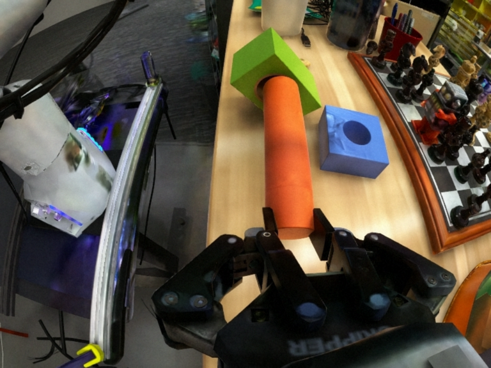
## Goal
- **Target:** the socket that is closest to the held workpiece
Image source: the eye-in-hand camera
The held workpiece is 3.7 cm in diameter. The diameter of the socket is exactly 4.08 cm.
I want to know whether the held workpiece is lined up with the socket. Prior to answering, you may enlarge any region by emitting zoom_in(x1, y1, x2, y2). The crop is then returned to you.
zoom_in(210, 50, 390, 230)
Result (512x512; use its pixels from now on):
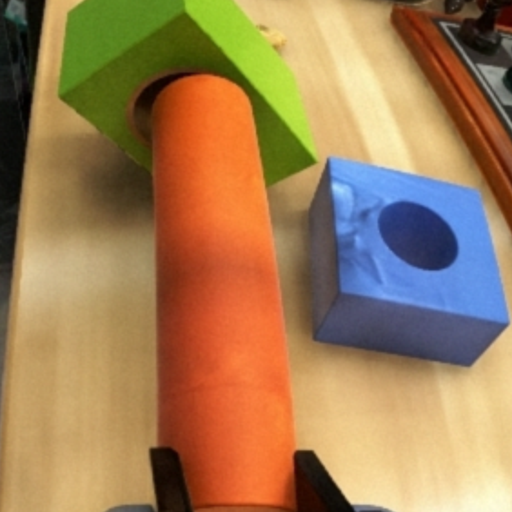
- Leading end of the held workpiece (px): [201, 112]
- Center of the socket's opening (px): [186, 115]
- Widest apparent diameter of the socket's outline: 107 px
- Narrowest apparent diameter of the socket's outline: 81 px
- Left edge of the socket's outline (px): [133, 120]
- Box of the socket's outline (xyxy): [133, 72, 239, 153]
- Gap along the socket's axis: 5.8 mm

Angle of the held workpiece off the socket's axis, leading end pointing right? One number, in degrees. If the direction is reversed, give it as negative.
1

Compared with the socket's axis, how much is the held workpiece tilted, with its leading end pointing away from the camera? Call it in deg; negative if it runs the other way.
-1

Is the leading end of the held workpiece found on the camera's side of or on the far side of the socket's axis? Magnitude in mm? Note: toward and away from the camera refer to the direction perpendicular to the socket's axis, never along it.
5.2 mm to the camera's side

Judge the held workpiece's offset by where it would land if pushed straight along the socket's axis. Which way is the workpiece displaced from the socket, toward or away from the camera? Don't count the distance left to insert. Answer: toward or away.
toward
